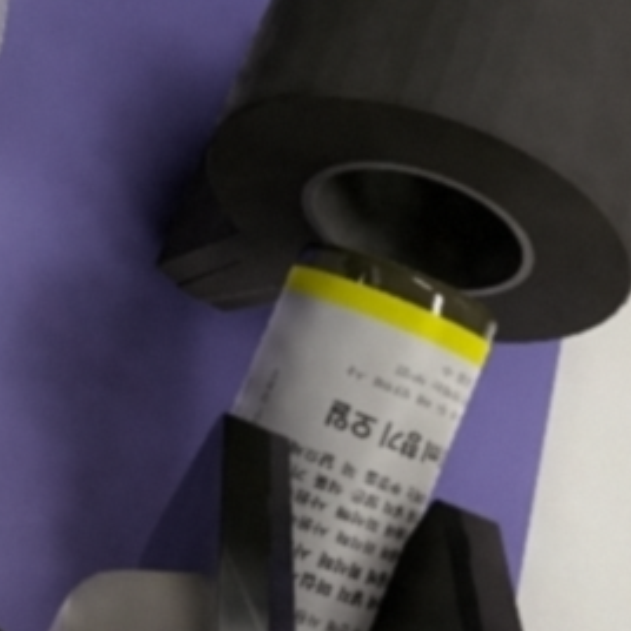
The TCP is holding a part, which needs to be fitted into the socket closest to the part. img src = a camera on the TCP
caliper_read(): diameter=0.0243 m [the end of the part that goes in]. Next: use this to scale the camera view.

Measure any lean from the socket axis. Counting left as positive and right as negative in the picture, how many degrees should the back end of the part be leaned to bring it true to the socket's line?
-3°
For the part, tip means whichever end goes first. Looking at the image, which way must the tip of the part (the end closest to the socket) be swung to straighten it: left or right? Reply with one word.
left
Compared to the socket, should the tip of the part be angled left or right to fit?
Left.
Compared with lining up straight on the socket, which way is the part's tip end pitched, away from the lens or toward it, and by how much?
Toward the lens, 20°
